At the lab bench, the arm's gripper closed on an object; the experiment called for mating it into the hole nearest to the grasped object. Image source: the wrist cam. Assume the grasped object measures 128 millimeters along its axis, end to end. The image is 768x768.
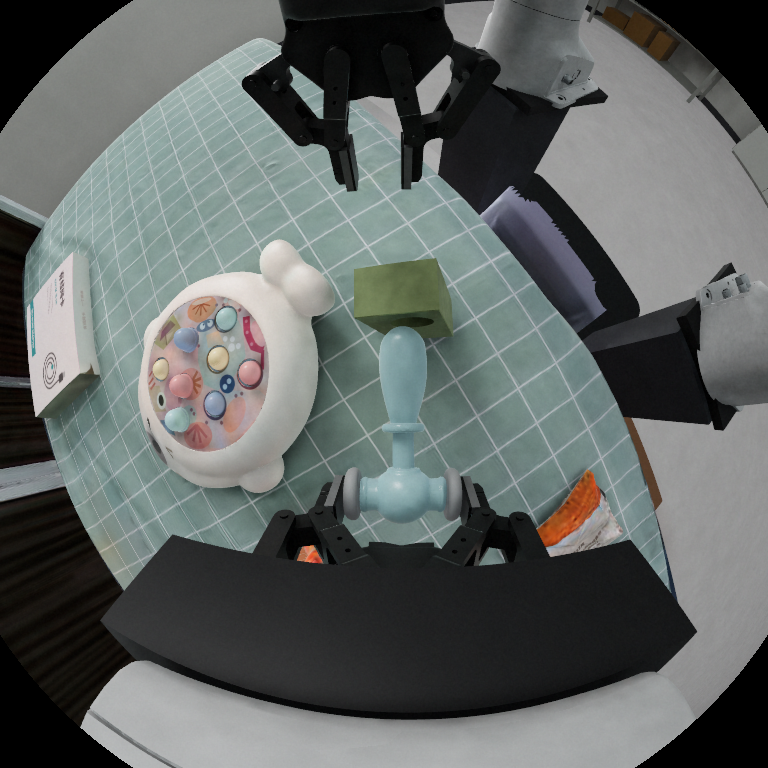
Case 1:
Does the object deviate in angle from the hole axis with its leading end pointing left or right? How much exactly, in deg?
1° right

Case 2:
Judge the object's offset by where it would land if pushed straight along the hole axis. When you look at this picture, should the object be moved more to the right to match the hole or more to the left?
right

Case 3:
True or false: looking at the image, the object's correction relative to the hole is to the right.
True

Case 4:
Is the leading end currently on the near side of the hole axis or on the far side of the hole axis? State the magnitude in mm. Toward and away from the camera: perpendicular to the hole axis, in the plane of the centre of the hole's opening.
Unclear from this view: somewhere between 19.0 mm to the near side and 5.0 mm to the near side. I'd look again from closer, or from another side.

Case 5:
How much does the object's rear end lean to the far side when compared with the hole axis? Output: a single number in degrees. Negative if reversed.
-7

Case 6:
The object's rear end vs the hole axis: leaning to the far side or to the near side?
near side
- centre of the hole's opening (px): x=411, y=322
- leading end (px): x=402, y=327
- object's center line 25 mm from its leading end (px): x=402, y=363
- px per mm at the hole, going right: 1.4
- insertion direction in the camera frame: [-0.02, -1.00, 0.03]
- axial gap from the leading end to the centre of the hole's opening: 4.6 mm
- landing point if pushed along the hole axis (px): x=402, y=320
